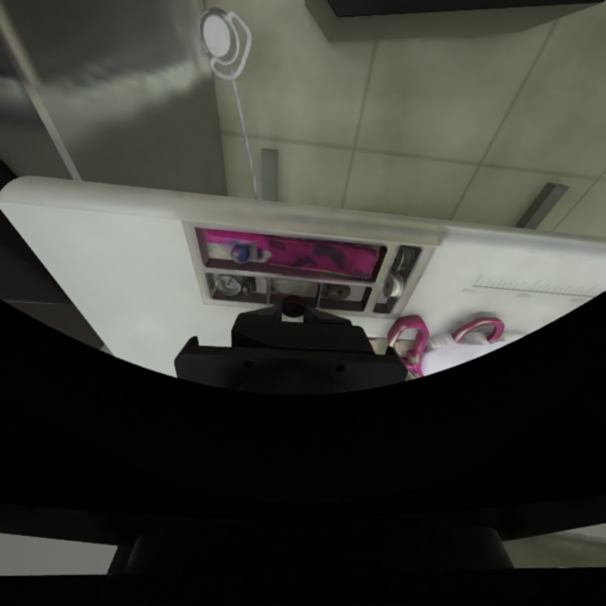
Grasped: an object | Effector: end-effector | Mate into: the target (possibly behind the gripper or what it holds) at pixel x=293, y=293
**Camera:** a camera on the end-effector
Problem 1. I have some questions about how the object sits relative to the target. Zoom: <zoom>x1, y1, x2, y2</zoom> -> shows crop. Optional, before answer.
<zoom>240, 260, 340, 360</zoom>
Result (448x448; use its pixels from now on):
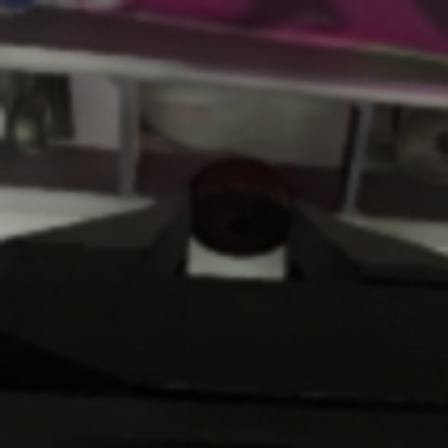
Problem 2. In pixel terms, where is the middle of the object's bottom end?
(241, 192)
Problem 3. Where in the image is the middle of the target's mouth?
(241, 150)
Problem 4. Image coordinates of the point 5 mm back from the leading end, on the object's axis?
(240, 211)
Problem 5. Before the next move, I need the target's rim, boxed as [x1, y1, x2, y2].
[129, 79, 364, 214]
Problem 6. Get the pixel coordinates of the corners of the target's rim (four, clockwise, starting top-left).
(129, 79), (364, 100), (343, 214), (129, 197)
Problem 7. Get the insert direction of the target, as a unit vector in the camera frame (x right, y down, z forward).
[0.01, -0.66, 0.75]
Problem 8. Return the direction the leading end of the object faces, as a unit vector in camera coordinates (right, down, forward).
[0.01, -0.73, 0.68]
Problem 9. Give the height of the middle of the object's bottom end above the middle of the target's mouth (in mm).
3.6 mm
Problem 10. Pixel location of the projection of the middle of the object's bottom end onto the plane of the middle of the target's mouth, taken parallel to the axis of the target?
(242, 181)
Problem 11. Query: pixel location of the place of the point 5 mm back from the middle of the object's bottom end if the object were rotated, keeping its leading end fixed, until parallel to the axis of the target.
(240, 209)
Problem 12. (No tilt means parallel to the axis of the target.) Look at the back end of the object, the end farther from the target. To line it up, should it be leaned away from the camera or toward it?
Toward it
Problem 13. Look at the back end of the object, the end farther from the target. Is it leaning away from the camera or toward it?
Away
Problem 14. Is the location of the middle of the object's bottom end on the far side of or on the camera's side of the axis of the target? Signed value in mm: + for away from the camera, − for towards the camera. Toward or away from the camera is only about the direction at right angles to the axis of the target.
+7.7
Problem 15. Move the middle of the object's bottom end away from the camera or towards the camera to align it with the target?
Towards
